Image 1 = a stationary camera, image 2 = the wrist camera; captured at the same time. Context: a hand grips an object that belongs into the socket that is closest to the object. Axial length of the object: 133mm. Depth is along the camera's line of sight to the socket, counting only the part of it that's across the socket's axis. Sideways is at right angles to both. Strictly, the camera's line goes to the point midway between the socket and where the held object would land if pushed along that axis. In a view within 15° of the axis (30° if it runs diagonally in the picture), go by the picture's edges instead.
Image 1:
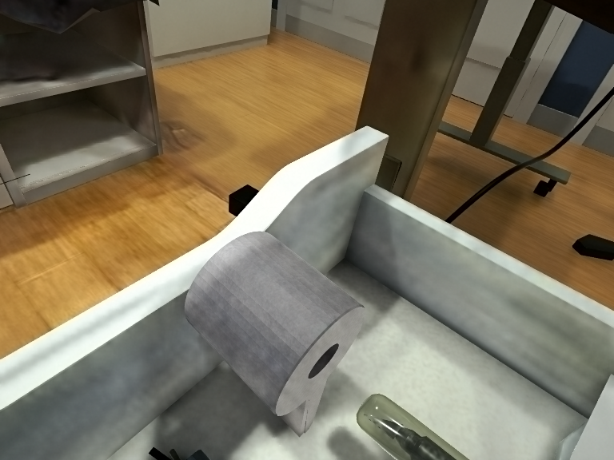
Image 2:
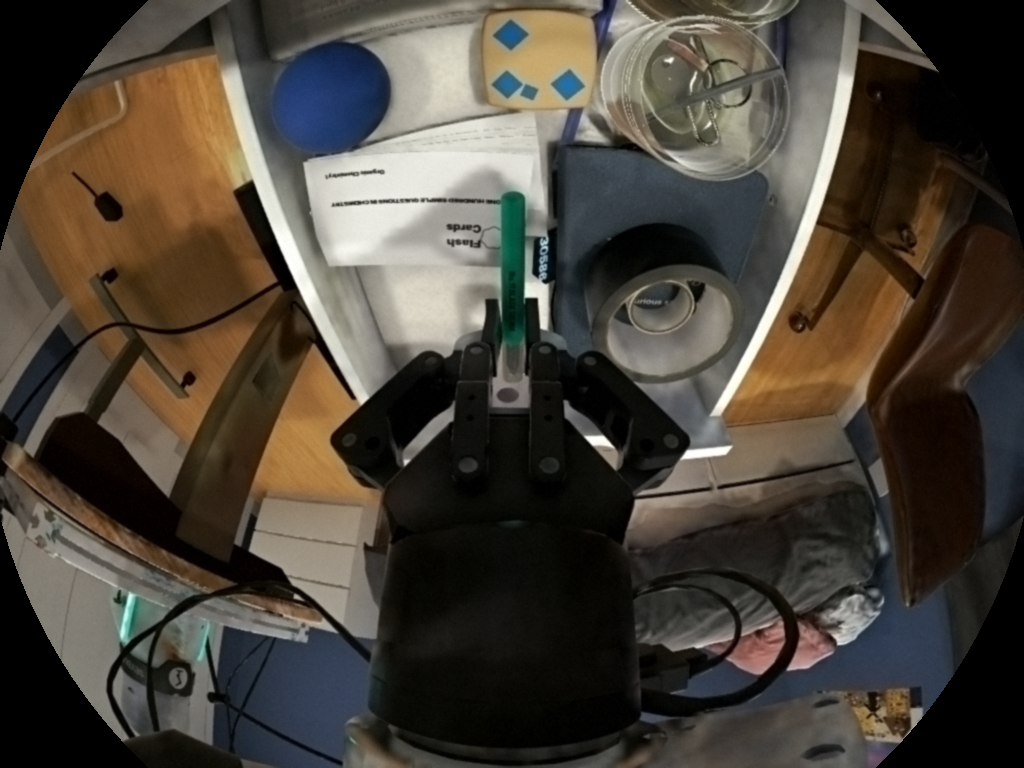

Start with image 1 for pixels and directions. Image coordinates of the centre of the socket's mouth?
[323, 360]

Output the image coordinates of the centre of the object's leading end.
[363, 403]

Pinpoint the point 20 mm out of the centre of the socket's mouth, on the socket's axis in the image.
[370, 403]

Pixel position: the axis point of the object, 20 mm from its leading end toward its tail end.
[420, 450]

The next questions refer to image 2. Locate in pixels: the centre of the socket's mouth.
[507, 395]

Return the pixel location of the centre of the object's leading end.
[512, 381]

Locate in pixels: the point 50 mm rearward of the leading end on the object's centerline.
[513, 330]

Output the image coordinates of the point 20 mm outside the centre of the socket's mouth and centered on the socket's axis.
[507, 376]

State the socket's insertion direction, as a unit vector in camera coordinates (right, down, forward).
[0.00, 0.65, 0.76]

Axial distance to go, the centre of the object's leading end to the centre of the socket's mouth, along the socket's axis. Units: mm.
18.9 mm

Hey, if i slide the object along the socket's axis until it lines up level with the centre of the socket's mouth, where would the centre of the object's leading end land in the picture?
[512, 398]

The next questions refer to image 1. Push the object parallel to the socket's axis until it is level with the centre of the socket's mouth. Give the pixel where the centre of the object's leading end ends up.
[318, 362]

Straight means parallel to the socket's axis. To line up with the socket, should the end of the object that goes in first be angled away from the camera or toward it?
toward

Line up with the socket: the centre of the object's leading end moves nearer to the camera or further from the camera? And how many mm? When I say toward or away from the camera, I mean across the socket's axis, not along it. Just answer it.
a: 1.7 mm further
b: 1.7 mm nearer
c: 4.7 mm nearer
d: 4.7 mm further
d

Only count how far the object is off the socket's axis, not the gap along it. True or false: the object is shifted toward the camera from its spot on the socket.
True

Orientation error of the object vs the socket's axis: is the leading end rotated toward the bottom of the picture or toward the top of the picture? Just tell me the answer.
Down

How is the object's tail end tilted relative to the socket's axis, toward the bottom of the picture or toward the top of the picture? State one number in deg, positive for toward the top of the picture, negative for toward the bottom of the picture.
+3.4

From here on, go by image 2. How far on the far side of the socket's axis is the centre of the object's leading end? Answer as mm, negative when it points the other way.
-3.4

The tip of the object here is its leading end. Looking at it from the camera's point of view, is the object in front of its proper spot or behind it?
front

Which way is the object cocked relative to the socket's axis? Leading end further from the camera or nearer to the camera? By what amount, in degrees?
Further, 7.6°

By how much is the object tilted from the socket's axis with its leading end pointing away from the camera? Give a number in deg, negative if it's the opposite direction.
+7.6
